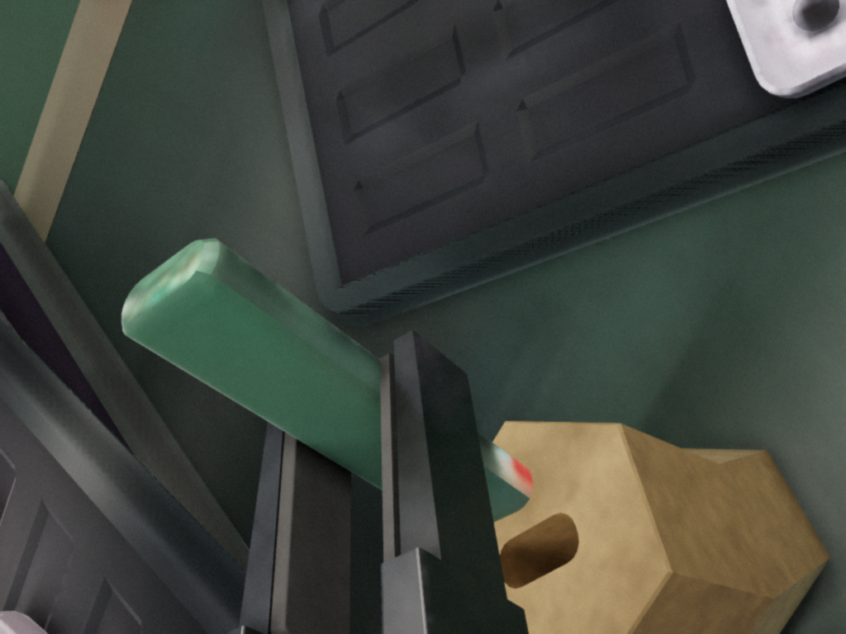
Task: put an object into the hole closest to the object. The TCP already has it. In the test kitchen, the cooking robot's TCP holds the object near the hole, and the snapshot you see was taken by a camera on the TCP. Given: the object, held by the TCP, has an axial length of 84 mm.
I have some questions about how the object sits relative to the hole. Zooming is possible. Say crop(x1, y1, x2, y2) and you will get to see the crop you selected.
crop(160, 124, 670, 634)
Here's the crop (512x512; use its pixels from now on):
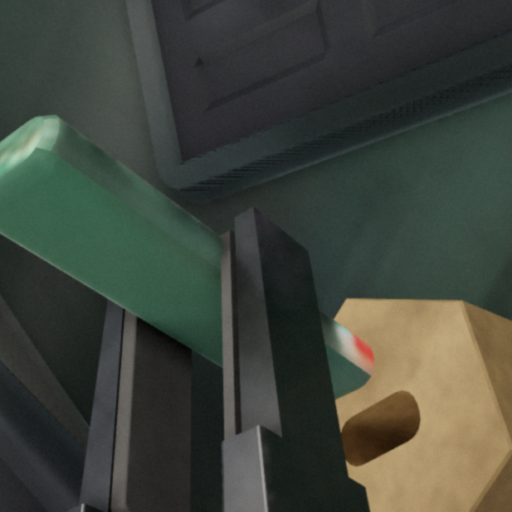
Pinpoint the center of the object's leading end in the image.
(334, 380)
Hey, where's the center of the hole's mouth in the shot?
(379, 428)
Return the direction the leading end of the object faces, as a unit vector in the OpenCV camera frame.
[0.62, 0.51, 0.60]
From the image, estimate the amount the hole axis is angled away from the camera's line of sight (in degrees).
41
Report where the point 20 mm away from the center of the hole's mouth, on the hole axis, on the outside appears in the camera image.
(312, 412)
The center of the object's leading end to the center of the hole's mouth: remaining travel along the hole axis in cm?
1.57 cm
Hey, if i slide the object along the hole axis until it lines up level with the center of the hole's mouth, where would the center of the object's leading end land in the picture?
(384, 394)
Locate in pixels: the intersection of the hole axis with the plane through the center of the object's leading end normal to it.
(327, 416)
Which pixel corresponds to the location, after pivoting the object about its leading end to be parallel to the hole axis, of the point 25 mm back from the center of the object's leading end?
(241, 354)
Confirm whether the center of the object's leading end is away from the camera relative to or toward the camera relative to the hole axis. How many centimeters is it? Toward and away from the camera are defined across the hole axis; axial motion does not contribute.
0.05 cm away
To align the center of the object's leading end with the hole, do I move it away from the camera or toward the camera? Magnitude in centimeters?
0.05 cm toward
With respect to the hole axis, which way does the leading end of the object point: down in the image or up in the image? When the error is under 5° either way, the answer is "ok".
down
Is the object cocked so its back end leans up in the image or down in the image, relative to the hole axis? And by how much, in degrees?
12° up
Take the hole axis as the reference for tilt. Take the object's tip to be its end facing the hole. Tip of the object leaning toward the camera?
No
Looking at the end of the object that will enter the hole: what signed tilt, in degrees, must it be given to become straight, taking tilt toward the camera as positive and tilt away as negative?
3°
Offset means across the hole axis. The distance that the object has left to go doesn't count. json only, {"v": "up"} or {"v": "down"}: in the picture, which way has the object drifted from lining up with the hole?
{"v": "up"}
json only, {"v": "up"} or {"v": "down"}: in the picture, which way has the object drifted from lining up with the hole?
{"v": "up"}
